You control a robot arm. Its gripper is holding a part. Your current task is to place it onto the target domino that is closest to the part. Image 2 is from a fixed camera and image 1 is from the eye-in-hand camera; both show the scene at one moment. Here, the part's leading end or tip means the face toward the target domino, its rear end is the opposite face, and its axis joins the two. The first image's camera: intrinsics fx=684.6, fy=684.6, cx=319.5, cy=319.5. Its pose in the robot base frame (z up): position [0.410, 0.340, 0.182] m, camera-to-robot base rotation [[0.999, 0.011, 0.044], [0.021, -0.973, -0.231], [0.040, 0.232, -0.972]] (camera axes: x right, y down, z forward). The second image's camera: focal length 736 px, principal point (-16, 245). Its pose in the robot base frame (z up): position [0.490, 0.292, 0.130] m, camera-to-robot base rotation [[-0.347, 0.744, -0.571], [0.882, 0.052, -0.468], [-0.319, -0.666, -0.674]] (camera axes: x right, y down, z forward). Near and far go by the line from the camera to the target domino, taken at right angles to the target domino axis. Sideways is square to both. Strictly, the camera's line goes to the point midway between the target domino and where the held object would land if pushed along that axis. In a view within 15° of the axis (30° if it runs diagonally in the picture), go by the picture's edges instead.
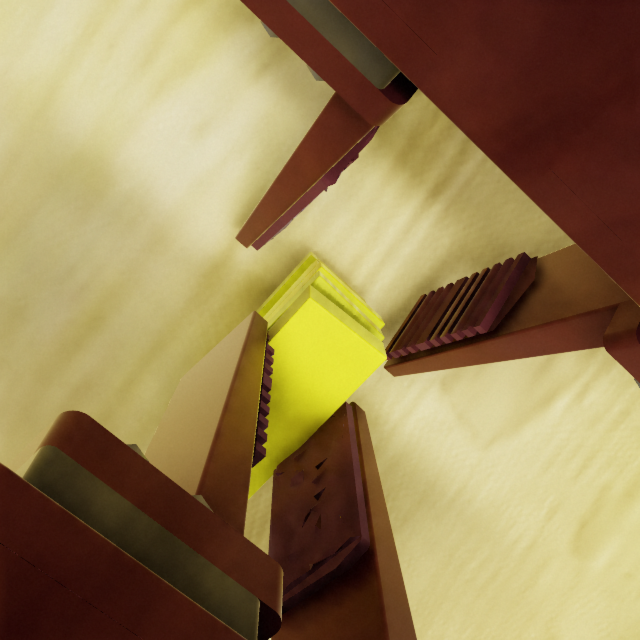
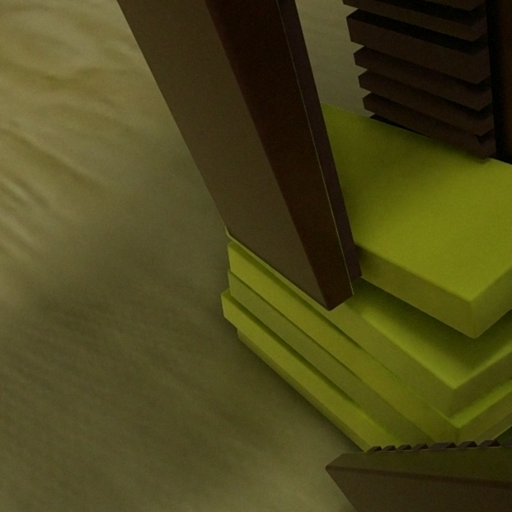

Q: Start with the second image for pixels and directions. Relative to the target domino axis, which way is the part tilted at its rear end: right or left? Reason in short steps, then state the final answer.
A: Leading end at (375, 215)
10 mm back along its center line: (364, 163)
If it were straight, that would be at (378, 163)
The difference has a component of 13.9 px left
At about 8.37 px/mm, that's 13.9 / 8.37 = 1.7 mm
Its rear end leans asin(1.7 / 10) = 10° that way, so its leading end points right
Answer: left

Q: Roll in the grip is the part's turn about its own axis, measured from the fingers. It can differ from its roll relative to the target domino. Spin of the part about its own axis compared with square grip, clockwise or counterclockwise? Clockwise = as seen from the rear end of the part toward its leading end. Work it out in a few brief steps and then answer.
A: Across its leading end, its midline runs from (323, 258) to (427, 173)
Square in the fingers, that would run from (318, 254) to (433, 175)
So it's rolled about 6° counterclockwise
Answer: counterclockwise

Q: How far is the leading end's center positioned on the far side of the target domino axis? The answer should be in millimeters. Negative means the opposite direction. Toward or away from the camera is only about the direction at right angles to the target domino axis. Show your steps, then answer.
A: The second image: leading end at (375, 215), target domino at (375, 248)
The first image: leading end at (276, 389), target domino at (281, 379)
Let g be the gap along the axis, d the offset away from the second image's camera, and s the offset to the right in the second image
s ≈ -0.1 mm
In the second image it looks 4.8 mm out along the axis: 0.66 g + 0.75 d = 4.8
In the first image it looks -0.8 mm across the axis (right is positive): -1.0 d - 0.04 s = -0.8
Solving: g = 6.4 mm, d = 0.8 mm
Answer: 0.8

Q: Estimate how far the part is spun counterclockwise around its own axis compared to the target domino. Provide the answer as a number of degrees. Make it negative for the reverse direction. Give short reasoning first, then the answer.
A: Across its leading end, its midline runs from (323, 258) to (427, 173)
Matched to the target domino, that would run from (319, 255) to (431, 174)
So it's rolled about 4° counterclockwise
Answer: 4

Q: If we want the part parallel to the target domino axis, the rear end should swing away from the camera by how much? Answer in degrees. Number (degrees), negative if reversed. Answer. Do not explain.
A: -1
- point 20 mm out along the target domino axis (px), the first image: (279, 412)
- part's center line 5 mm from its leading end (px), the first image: (276, 401)
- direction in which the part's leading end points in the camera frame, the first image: [-0.02, -0.39, 0.92]
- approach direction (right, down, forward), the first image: [-0.04, -0.23, 0.97]
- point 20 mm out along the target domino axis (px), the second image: (381, 146)
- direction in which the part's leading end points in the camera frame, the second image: [0.46, 0.67, 0.58]
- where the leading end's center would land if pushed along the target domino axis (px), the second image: (374, 244)
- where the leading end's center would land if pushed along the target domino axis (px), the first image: (277, 379)

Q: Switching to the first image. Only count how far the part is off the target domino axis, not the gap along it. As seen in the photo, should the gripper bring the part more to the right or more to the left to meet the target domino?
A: It should bring it more to the right.
